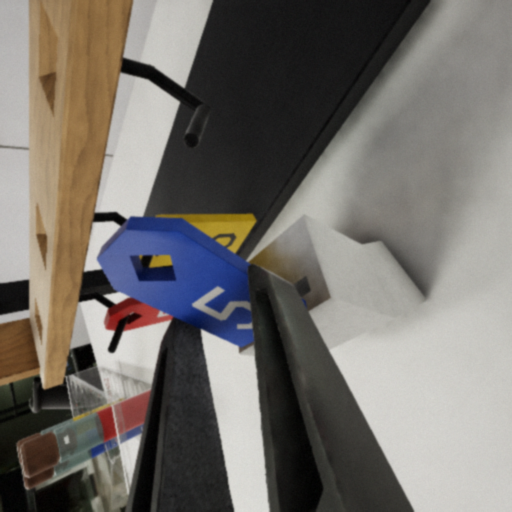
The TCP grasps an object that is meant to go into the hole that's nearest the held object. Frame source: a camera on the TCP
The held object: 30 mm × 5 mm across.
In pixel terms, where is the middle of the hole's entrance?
(278,303)
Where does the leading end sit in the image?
(271,325)
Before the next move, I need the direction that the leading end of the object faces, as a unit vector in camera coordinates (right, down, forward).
[0.69, 0.48, 0.54]
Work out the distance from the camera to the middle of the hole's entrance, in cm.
11.8 cm
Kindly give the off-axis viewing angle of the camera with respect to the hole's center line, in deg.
47.7
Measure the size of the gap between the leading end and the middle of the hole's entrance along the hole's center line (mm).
5
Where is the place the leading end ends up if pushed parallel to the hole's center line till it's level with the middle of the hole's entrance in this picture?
(283,327)
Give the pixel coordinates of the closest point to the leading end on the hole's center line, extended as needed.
(267,300)
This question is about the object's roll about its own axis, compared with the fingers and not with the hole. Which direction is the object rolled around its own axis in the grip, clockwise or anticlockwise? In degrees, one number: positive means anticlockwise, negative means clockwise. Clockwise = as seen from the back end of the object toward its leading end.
+0.9
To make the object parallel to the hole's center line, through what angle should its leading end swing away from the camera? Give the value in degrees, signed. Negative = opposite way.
-0.1
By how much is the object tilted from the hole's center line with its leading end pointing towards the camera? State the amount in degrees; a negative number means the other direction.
-0.1
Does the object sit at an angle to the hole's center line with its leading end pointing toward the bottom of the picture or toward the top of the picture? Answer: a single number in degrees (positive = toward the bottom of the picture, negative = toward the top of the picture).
+12.7
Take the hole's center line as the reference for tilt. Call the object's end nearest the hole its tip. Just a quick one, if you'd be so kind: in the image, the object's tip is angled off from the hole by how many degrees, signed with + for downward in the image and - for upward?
+12.7°
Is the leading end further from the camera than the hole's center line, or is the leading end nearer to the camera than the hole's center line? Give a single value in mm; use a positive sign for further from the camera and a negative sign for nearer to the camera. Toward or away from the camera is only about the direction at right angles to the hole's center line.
-5
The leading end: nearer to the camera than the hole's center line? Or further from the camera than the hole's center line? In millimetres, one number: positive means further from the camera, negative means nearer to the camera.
-5
